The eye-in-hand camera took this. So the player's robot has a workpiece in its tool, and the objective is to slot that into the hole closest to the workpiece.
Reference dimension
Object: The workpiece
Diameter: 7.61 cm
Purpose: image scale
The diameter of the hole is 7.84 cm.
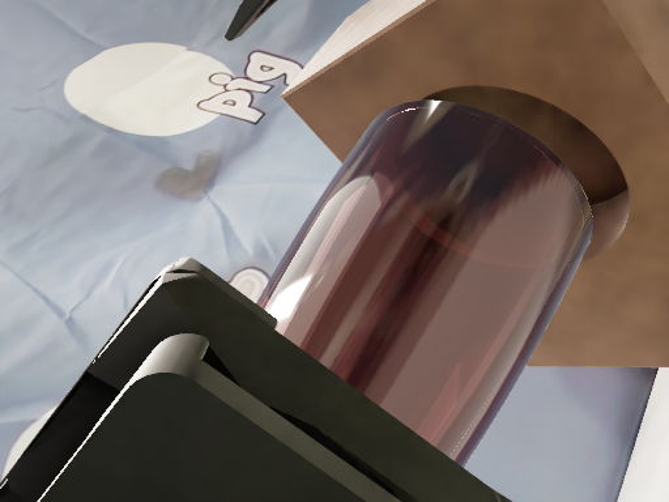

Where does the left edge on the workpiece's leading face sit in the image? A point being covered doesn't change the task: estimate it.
(364, 138)
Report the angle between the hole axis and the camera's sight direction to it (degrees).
49 deg
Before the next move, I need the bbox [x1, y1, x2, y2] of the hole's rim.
[393, 85, 629, 266]
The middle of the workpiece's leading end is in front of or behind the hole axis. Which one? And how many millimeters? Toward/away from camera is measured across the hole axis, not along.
in front, 4 mm
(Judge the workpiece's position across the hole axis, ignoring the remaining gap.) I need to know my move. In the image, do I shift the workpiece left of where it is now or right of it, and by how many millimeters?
Right of it, 7 mm
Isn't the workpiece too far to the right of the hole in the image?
No
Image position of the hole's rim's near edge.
(549, 103)
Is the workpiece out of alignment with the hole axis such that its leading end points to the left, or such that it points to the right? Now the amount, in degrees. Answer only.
right, 1 deg
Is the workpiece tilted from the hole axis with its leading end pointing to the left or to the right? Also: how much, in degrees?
right, 1 deg
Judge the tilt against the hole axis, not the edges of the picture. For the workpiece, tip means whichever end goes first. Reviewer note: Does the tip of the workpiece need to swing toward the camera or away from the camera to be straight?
The tip needs to swing 4° away from the camera.
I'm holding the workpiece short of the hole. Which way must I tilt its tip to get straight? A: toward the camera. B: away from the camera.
B
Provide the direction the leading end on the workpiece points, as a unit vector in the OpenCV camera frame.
[0.51, -0.75, 0.41]
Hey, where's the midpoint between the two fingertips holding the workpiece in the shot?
(327, 403)
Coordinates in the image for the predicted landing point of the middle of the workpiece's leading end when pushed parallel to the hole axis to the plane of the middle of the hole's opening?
(484, 168)
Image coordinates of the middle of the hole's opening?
(501, 185)
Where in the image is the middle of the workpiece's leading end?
(469, 194)
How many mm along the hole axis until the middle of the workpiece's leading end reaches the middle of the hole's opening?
13 mm
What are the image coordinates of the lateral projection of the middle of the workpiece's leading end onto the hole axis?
(487, 212)
